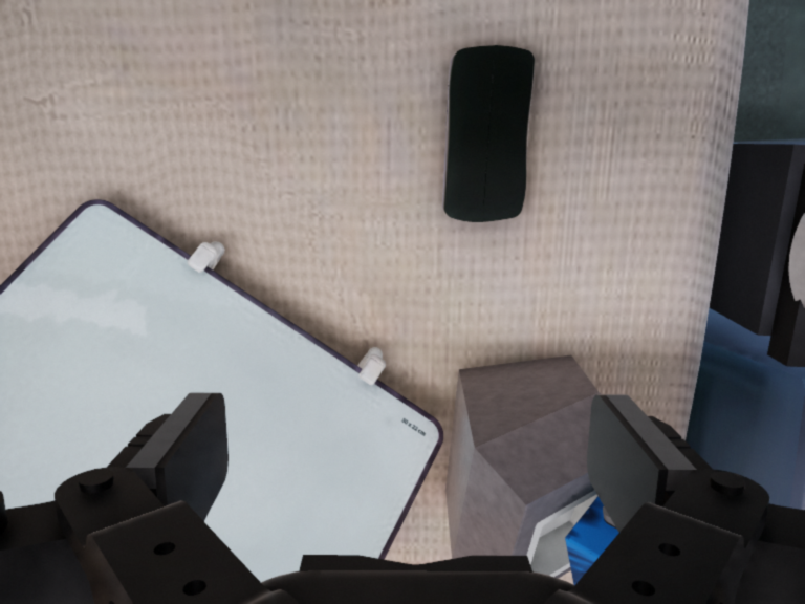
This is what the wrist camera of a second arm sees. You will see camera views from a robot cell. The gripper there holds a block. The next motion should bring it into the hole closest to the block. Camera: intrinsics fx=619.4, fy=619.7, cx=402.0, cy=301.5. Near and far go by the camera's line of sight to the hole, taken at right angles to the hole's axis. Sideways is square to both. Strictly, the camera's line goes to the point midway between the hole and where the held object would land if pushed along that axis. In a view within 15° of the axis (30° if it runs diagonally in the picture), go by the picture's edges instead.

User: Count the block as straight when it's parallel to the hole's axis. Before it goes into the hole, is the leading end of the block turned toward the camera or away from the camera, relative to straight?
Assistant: away

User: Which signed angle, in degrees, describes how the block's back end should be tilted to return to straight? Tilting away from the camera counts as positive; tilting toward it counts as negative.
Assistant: +7.2°

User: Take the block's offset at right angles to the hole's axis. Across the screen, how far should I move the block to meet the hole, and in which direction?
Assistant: 13.3 mm to the left

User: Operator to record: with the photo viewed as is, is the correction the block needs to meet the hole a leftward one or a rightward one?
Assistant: Leftward

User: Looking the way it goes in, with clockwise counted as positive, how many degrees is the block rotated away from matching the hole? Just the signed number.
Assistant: -11.6

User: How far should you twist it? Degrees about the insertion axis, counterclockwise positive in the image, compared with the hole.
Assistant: -11.6

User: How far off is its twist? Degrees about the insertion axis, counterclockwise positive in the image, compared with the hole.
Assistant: +11.6

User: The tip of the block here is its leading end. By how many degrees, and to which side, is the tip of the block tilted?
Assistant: 18.0° to the left

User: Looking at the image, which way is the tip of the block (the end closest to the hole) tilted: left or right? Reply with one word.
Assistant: left

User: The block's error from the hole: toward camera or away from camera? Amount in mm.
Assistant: Toward camera, 19.0 mm.

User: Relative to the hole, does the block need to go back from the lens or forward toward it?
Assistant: Back from the lens, 19.0 mm.

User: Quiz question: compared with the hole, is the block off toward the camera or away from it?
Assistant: Toward it
